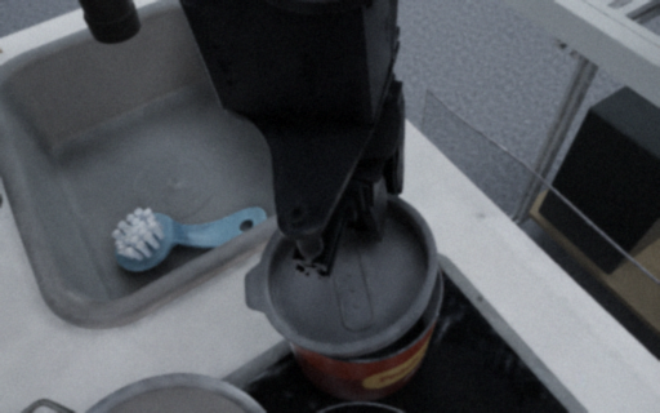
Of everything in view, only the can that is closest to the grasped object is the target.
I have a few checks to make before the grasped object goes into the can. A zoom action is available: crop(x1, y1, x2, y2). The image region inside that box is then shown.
crop(160, 53, 520, 413)
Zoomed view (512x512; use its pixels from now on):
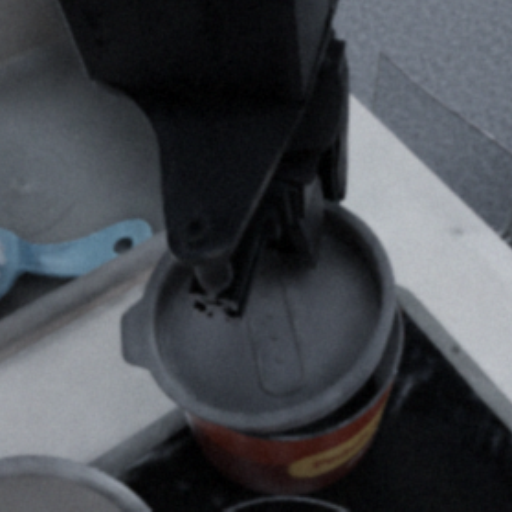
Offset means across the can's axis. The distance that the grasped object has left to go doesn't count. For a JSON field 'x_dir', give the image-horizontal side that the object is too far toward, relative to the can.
left
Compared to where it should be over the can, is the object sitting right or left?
left
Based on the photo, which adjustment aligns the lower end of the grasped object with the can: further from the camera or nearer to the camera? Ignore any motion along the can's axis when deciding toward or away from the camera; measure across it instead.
further
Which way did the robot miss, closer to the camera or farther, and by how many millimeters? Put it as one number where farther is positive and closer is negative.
-2.9 mm
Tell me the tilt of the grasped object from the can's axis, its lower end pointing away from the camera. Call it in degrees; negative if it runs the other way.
-1
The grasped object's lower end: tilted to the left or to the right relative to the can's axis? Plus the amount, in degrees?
right, 13 deg
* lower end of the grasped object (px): [271, 316]
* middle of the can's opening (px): [282, 322]
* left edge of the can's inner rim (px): [167, 323]
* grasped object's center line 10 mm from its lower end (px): [261, 298]
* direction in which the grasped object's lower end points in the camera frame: [0.27, 0.57, 0.78]
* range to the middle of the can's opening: 20.2 cm
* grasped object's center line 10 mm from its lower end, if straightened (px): [270, 298]
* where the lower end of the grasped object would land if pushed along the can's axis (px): [272, 332]
